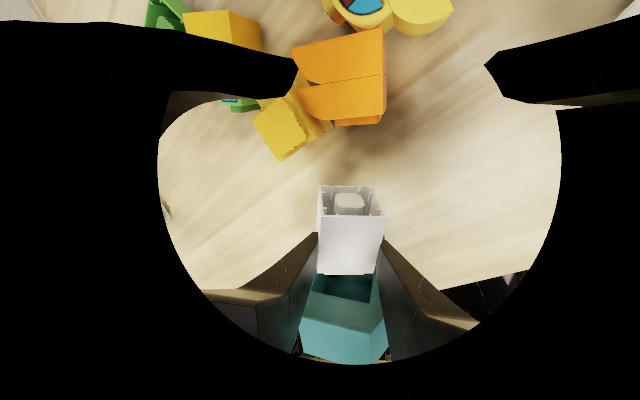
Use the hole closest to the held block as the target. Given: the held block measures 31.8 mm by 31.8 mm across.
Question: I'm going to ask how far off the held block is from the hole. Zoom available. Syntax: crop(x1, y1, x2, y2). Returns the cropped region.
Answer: crop(240, 140, 430, 330)
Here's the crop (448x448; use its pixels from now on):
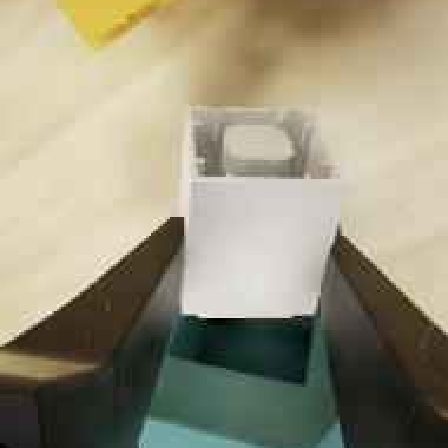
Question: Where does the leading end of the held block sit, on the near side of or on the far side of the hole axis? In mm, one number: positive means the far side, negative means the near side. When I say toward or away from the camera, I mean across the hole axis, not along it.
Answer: 2.4
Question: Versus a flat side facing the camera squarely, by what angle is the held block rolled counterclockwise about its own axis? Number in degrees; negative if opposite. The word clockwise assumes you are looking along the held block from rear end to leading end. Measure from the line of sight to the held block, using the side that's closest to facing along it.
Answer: 13
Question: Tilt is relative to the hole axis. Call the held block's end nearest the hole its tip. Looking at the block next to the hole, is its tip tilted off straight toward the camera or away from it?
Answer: Its tip is tilted off away from the camera.
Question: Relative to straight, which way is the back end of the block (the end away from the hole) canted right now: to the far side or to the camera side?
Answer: Camera side
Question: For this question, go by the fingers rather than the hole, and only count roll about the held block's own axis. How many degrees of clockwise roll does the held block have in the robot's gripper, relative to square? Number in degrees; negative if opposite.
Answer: -10
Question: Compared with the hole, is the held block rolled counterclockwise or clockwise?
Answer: Counterclockwise
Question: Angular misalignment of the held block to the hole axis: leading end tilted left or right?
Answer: Left
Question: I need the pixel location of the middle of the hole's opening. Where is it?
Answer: (247, 316)
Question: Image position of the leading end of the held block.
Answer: (238, 278)
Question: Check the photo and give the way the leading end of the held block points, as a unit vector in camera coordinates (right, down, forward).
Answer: [-0.05, 0.86, 0.51]
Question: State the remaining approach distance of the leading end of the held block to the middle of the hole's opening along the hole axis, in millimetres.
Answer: 11.3 mm
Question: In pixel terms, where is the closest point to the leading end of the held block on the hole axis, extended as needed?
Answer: (245, 285)
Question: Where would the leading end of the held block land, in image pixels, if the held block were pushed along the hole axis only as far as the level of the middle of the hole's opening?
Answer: (240, 309)
